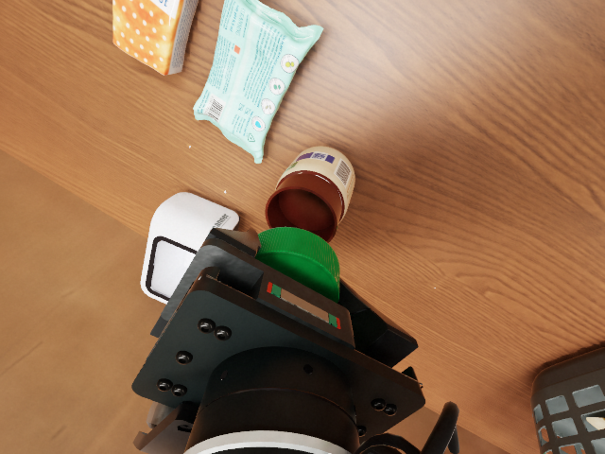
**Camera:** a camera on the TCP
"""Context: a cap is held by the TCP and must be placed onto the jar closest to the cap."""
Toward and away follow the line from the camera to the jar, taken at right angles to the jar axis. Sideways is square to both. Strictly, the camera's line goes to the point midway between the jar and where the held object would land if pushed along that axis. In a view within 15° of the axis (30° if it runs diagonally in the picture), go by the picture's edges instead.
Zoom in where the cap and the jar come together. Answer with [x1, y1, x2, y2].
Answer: [220, 160, 390, 330]
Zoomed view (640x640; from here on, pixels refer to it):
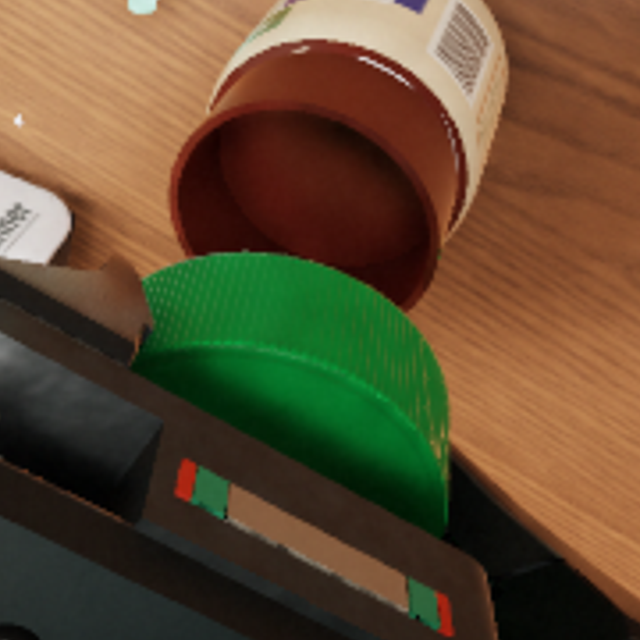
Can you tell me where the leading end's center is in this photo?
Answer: (262, 406)
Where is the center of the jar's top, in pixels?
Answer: (300, 227)
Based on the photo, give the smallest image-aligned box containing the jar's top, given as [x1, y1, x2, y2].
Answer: [168, 101, 440, 337]
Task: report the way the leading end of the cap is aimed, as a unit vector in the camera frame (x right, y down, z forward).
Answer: [0.10, -0.54, 0.84]
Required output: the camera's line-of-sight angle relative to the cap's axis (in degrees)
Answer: 42°
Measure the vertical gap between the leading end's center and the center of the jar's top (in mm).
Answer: 40 mm
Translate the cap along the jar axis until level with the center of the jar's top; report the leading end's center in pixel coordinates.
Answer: (322, 277)
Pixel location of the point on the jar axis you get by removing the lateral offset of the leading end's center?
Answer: (234, 352)
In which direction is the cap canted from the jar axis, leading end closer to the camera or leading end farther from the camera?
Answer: Farther
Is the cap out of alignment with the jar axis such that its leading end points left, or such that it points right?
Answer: Left
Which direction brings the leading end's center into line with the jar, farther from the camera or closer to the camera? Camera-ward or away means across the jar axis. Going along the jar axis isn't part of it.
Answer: Closer
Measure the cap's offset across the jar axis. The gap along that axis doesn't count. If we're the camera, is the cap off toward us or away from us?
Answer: away from us
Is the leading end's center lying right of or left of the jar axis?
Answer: Right
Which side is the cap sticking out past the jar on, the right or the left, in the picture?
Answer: right
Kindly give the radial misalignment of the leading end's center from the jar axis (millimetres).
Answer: 13 mm
